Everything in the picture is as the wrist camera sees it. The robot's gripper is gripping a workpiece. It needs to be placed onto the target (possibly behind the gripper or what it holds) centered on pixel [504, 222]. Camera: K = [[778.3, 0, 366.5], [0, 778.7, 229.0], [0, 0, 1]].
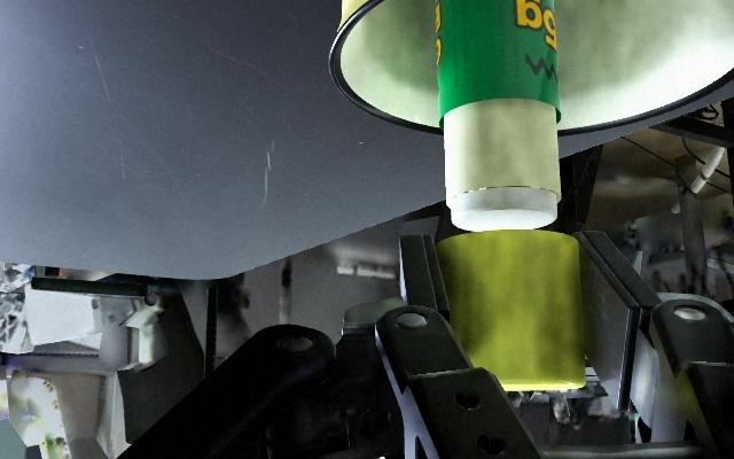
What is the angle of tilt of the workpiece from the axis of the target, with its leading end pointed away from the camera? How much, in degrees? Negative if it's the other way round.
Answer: 1

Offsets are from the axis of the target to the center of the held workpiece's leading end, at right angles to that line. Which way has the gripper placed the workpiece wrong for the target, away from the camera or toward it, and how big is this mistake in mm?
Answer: Toward the camera, 17.2 mm.

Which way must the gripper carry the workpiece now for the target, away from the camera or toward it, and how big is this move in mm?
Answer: Away from the camera, 17.2 mm.

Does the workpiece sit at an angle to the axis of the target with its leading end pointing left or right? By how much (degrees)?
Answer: 0°

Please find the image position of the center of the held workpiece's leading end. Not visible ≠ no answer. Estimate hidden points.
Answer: (505,245)

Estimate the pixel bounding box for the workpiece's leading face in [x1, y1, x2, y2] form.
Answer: [434, 228, 577, 260]

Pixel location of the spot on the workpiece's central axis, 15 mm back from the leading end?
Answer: (508,316)

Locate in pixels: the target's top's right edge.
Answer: (558,219)

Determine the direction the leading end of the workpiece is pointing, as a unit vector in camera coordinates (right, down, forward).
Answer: [0.00, -0.97, 0.24]

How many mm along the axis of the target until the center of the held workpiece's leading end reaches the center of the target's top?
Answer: 9.4 mm

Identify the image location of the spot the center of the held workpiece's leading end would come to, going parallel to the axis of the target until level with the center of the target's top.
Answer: (503,203)
